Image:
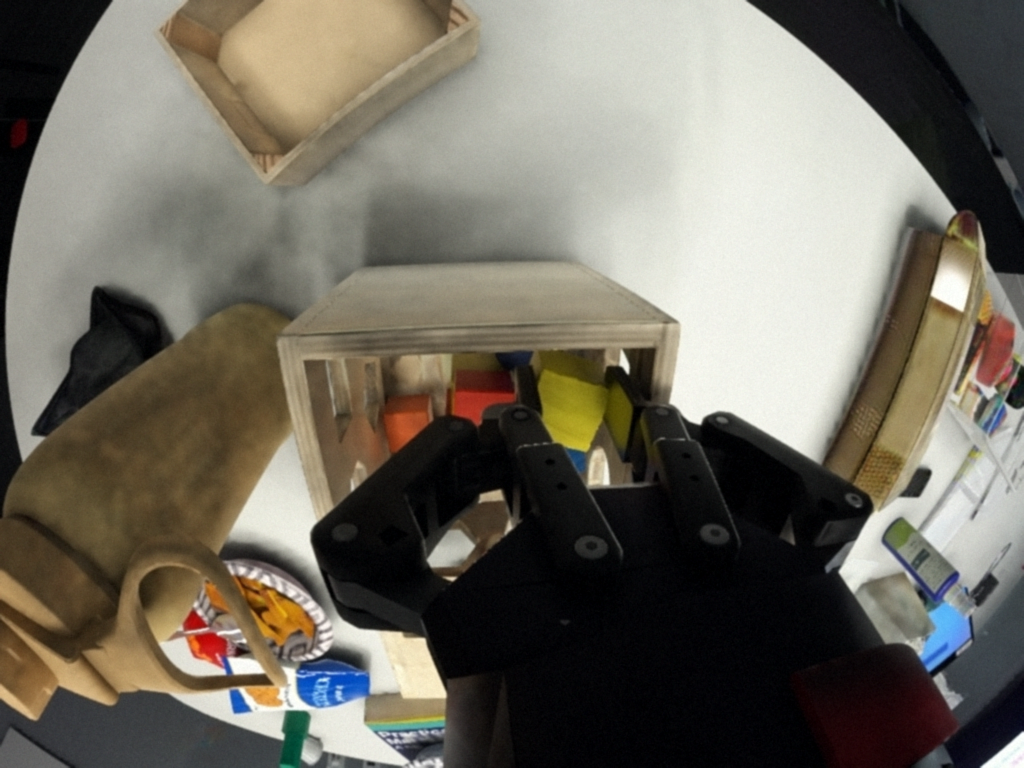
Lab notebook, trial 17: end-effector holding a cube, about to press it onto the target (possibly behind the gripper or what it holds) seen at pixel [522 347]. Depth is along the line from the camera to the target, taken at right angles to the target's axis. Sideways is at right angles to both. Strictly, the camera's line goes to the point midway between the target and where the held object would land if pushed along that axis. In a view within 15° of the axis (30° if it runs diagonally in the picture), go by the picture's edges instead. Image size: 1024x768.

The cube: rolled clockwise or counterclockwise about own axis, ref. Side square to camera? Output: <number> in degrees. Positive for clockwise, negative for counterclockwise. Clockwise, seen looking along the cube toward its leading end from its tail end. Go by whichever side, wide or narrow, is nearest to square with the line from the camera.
36
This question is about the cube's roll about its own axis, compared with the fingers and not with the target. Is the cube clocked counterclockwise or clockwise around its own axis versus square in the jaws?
Clockwise
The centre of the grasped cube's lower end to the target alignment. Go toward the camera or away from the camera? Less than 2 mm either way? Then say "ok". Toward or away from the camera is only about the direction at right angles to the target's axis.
Toward
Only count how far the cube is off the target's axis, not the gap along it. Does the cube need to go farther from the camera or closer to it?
Closer to the camera, by 8 mm.
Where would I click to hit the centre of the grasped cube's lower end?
[557, 383]
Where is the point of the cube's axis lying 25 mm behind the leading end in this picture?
[565, 410]
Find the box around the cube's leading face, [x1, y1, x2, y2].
[515, 343, 599, 419]
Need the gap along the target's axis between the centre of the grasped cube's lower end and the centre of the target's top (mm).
38 mm
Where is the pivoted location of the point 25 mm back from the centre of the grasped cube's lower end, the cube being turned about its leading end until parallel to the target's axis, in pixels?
[570, 408]
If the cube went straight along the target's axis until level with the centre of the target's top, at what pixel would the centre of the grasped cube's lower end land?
[542, 353]
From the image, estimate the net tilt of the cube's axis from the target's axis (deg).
4 degrees
